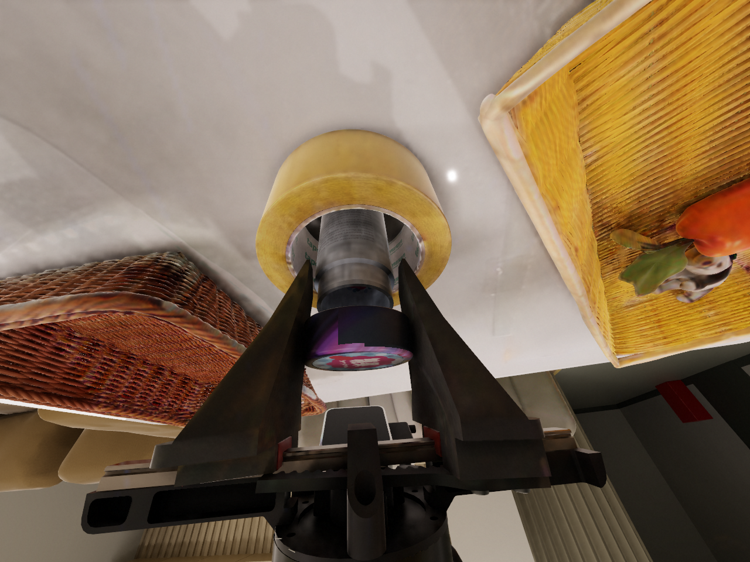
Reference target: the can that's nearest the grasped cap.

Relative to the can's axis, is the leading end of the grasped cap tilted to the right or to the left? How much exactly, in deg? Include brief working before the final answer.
Leading end at (357, 325)
10 mm back along its center line: (358, 346)
If it were straight, that would be at (358, 345)
The difference has a component of 0.1 px to the left
At about 2.2 px/mm, that's 0.1 / 2.2 = 0.0 mm
Its tail end leans asin(0.0 / 10) = 0° that way
=> 0°
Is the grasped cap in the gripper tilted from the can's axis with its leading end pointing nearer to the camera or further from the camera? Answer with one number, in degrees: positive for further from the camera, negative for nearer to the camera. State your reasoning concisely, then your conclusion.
If it were straight, the grasped cap would be seen about 62° from end-on
It's seen about 71° from end-on
Its tail end leans 71 - 62 = 9° further from the camera, so its leading end points nearer to the camera
=> -9
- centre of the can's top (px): (355, 307)
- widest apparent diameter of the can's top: 77 px
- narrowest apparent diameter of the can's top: 42 px
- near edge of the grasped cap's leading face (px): (357, 304)
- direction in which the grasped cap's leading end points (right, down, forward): [-0.06, -0.87, 0.48]
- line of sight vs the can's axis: 57°
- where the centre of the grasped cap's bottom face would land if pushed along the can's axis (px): (357, 303)
